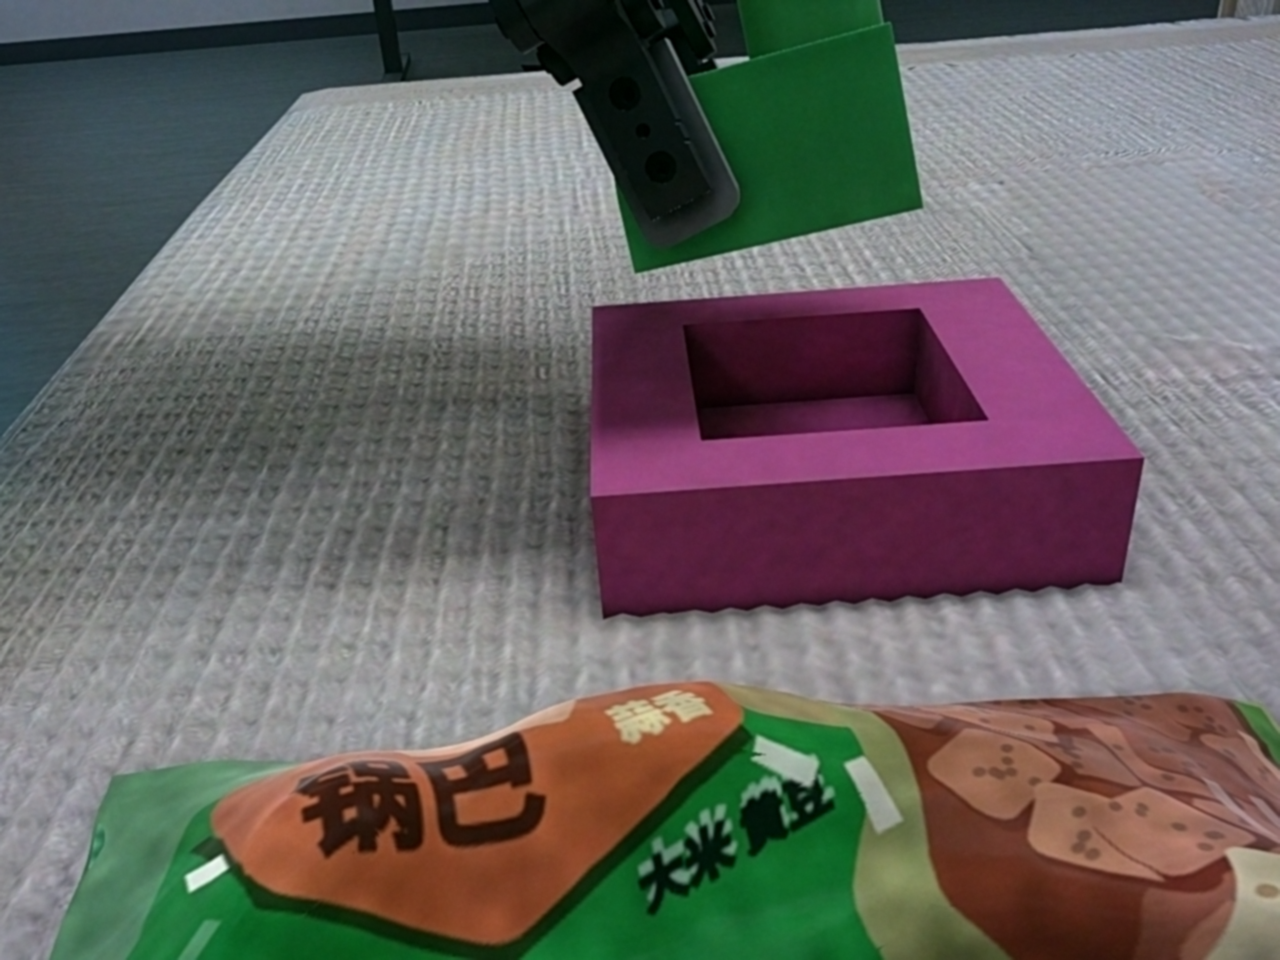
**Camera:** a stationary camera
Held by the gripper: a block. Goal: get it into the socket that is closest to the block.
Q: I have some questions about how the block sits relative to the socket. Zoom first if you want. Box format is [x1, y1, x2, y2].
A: [430, 0, 1170, 740]
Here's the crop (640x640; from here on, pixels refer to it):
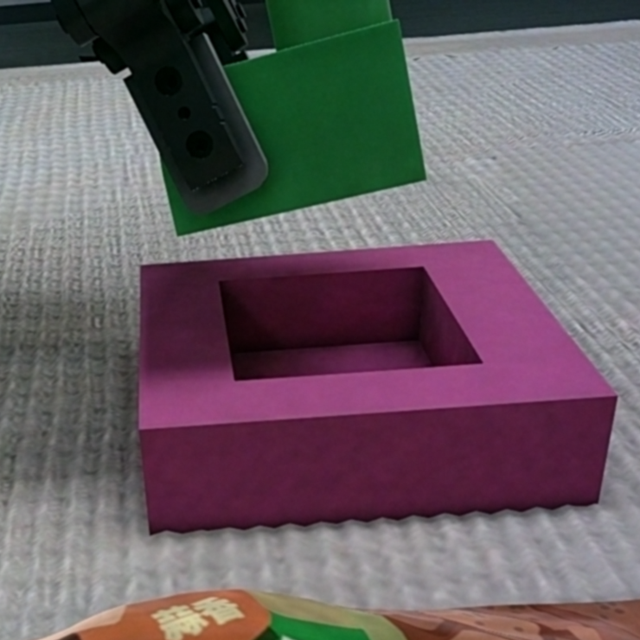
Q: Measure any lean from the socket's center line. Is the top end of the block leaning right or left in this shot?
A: Left.
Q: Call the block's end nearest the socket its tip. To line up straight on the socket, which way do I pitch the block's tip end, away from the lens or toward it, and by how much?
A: Away from the lens, 16°
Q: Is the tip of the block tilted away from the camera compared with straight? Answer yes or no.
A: no
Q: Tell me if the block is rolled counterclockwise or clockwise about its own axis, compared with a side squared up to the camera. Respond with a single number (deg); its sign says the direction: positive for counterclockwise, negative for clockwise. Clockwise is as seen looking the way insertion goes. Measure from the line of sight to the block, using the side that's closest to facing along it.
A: -5
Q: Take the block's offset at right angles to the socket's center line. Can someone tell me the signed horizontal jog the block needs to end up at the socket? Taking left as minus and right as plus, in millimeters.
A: +8.8 mm
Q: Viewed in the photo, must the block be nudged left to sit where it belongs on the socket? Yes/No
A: No
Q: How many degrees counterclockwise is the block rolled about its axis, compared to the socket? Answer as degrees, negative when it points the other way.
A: -11
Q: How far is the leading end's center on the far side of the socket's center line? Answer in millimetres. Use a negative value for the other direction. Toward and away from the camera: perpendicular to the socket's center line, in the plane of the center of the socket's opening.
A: 5.3
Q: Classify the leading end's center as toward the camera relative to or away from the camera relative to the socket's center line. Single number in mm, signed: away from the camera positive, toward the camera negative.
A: 5.3
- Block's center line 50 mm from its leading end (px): (269, 10)
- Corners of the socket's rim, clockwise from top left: (218, 281), (424, 266), (483, 363), (234, 381)
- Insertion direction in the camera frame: [0.06, 0.85, 0.52]
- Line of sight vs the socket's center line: 64°
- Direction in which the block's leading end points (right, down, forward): [0.23, 0.94, 0.24]
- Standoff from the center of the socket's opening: 33.8 mm
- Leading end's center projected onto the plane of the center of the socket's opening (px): (307, 310)
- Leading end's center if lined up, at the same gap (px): (340, 205)
